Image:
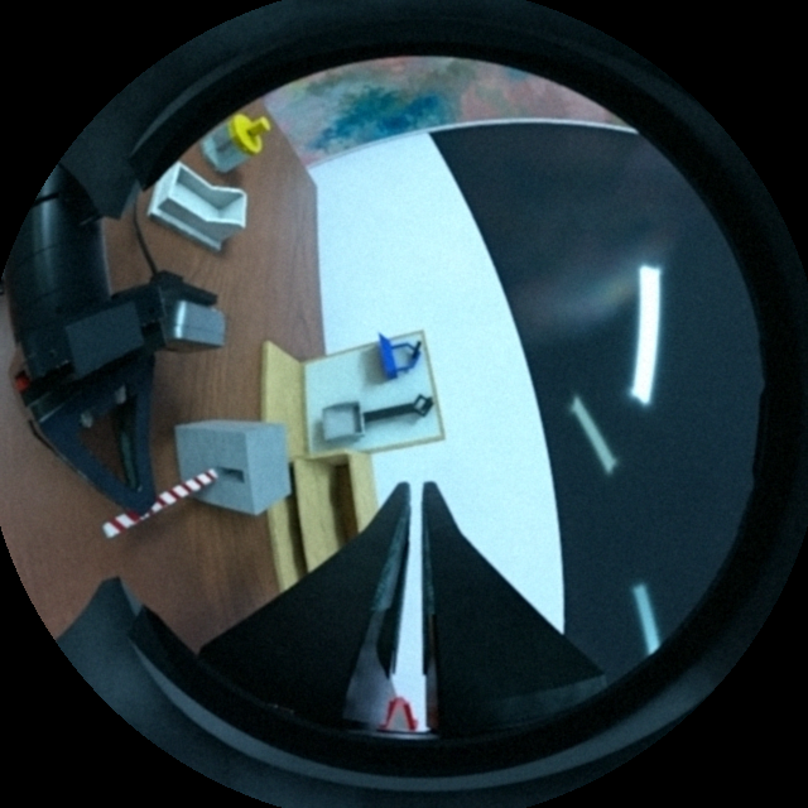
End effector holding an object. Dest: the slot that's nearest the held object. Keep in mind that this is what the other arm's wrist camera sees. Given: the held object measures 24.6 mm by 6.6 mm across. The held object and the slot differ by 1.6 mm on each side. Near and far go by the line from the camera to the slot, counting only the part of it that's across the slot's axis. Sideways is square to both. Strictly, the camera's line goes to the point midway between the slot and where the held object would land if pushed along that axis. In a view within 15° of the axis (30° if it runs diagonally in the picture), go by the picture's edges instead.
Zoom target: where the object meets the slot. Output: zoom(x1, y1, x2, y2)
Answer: zoom(140, 380, 330, 570)
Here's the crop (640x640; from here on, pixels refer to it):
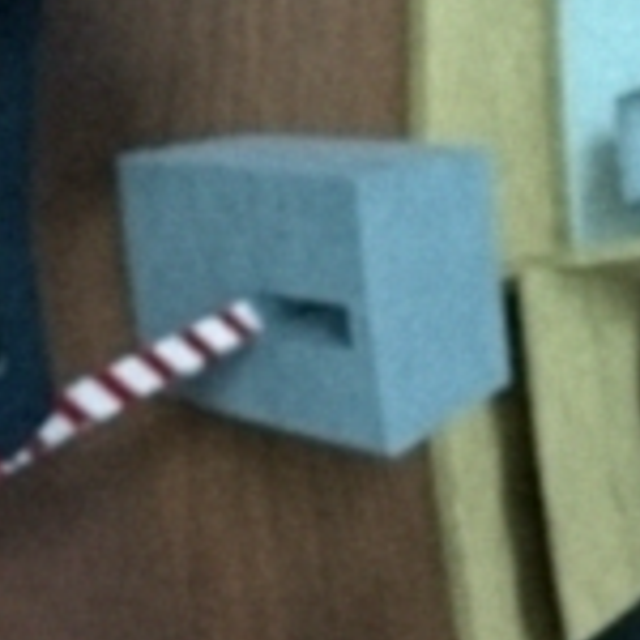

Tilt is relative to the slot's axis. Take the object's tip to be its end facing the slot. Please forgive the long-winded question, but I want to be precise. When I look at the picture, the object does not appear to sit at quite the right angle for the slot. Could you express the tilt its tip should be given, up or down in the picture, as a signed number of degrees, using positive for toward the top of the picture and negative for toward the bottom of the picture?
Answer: -5°

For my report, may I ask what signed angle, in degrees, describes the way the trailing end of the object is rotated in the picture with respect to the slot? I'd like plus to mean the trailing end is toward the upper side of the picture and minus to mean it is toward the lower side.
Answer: -5°

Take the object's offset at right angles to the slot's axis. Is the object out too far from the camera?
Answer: Yes

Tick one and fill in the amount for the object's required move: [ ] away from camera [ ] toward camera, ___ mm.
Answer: Toward camera, 13.8 mm

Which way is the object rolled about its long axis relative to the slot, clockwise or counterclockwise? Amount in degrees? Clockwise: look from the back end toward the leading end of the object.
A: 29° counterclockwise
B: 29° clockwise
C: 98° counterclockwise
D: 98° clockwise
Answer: A

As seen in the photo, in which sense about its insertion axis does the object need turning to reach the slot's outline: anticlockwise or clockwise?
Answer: clockwise
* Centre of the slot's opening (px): (303, 320)
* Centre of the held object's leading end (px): (249, 321)
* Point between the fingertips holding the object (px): (17, 427)
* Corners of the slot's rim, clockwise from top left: (256, 290), (347, 305), (353, 351), (262, 333)
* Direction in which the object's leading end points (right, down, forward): [0.16, -0.16, 0.97]
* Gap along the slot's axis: 3.1 mm
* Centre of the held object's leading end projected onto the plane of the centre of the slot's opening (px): (259, 318)
